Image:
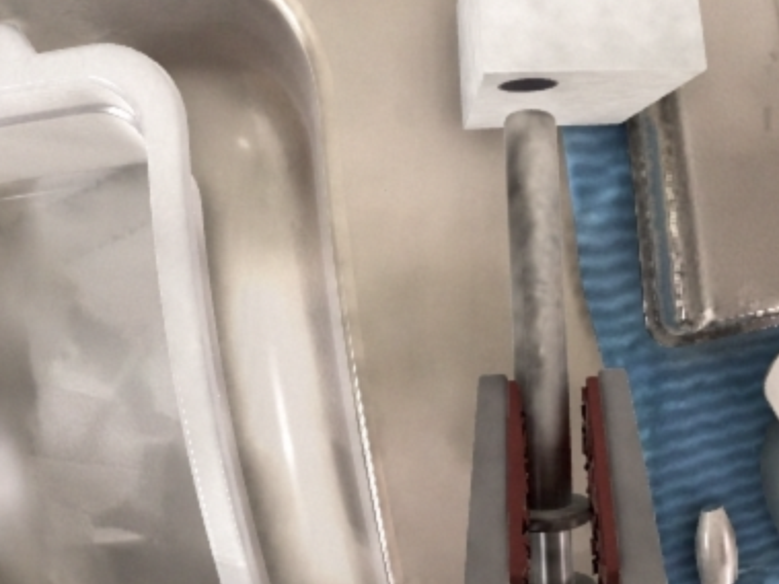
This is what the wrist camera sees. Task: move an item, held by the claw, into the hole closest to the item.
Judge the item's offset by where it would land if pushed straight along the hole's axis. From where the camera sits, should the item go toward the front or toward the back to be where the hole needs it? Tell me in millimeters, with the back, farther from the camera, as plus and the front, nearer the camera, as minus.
+8 mm
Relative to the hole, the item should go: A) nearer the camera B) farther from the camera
B
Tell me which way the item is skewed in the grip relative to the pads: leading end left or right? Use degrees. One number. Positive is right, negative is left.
-1
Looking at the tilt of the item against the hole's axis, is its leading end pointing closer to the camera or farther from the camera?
Farther
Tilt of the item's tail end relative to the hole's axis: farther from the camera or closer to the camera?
Closer
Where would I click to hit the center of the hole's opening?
(528, 85)
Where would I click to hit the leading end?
(529, 113)
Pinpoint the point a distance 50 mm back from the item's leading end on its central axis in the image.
(544, 375)
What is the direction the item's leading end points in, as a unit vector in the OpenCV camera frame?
[-0.06, -0.99, 0.11]
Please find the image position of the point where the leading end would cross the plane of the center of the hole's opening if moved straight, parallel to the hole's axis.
(526, 75)
